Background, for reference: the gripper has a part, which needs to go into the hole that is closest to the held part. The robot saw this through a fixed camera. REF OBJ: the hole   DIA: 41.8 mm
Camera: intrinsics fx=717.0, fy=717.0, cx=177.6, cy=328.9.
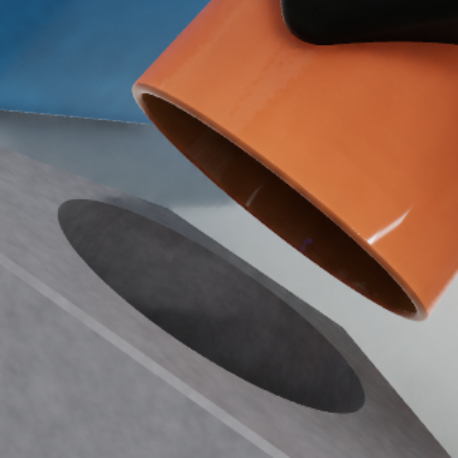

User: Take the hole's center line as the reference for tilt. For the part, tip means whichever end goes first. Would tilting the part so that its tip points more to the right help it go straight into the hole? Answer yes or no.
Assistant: yes

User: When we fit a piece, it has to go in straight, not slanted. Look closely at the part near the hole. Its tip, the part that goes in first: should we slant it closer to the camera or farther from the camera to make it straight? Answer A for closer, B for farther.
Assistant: B

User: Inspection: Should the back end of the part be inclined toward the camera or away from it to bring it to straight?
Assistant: The back end should be inclined 13° toward the camera.

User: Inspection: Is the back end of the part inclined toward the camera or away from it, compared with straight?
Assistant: The back end is inclined 13° away from the camera.
